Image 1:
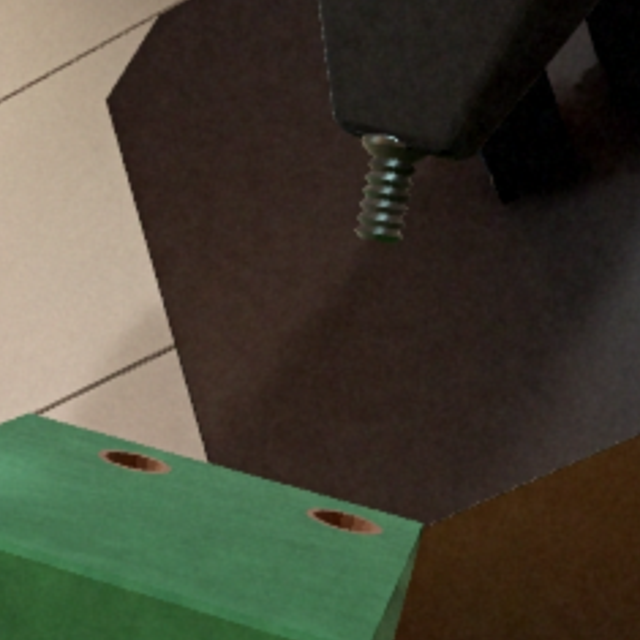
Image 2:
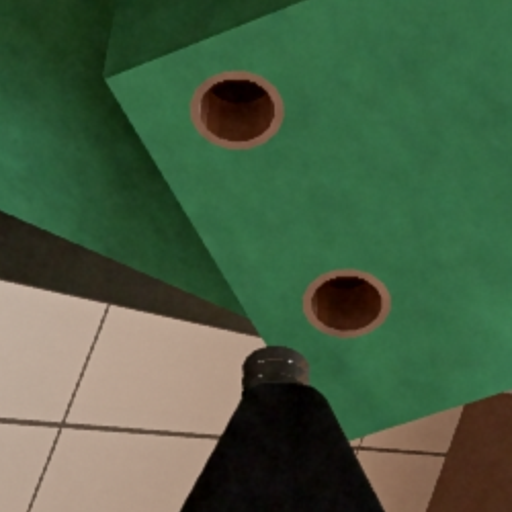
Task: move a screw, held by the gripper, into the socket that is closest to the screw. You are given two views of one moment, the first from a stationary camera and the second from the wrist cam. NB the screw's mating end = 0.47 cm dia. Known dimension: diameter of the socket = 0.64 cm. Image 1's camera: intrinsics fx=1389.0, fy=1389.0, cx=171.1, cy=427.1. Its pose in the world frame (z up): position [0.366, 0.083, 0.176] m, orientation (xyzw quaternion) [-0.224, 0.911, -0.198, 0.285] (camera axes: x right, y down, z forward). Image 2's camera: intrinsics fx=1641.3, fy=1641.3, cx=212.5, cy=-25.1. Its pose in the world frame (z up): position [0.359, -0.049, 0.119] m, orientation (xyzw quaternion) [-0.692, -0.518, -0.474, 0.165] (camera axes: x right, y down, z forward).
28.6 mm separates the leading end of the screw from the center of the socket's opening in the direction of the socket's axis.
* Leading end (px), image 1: (377, 240)
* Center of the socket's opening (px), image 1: (344, 521)
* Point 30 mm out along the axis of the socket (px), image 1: (418, 234)
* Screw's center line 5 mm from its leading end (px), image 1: (387, 189)
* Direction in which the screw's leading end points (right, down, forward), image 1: [-0.17, 0.97, 0.16]
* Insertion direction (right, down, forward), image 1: [-0.22, 0.96, 0.20]
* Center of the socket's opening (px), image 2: (236, 110)
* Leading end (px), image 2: (276, 363)
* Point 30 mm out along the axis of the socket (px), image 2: (224, 352)
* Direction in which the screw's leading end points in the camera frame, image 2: [0.04, -0.54, 0.84]
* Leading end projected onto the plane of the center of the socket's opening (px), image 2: (279, 131)
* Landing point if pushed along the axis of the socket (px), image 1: (308, 516)
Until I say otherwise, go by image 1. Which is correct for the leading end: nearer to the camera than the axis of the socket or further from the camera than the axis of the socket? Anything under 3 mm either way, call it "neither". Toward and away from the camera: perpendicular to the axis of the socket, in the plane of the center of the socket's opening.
neither
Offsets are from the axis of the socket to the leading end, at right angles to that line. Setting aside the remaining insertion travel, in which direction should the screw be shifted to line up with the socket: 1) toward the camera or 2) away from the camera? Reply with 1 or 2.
2
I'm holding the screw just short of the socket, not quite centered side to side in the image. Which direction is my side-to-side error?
Leftward.
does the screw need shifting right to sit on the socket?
yes
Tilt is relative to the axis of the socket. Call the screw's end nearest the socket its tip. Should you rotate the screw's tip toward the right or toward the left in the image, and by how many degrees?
Toward the left, 3°
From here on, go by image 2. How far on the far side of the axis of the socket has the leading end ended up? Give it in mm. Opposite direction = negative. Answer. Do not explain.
2.0
